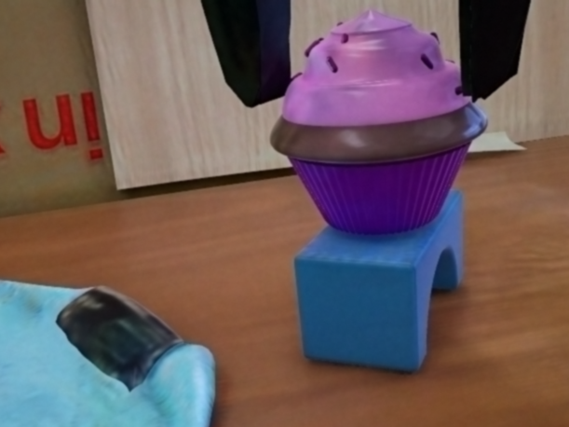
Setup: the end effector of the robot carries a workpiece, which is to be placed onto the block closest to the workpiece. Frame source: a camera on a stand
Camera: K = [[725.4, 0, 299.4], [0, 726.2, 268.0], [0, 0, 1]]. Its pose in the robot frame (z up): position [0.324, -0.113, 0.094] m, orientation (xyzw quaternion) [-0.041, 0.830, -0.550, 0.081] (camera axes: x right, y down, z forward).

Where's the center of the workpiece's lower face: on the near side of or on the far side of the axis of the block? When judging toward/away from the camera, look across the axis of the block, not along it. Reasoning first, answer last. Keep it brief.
Bottom at [381, 217], block at [385, 219]
Gap along the axis ≈ 1.9 mm
Pushed straight on, it lands at [382, 223]
Its miss has a component of 4.6 px to the near side
Scale that way ≈ 1.24 px/mm
Offset = 4.6 / 1.24 = 3.7 mm
=> Near side
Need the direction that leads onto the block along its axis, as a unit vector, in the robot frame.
[0.00, 0.00, -1.00]
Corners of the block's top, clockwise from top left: [291, 257], [364, 185], [463, 188], [414, 265]
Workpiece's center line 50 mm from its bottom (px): [370, 18]
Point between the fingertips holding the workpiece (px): [371, 101]
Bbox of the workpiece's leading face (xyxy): [324, 198, 440, 238]
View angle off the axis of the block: 71°
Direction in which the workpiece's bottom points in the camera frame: [0.10, 0.91, 0.39]
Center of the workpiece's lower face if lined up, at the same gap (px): [385, 212]
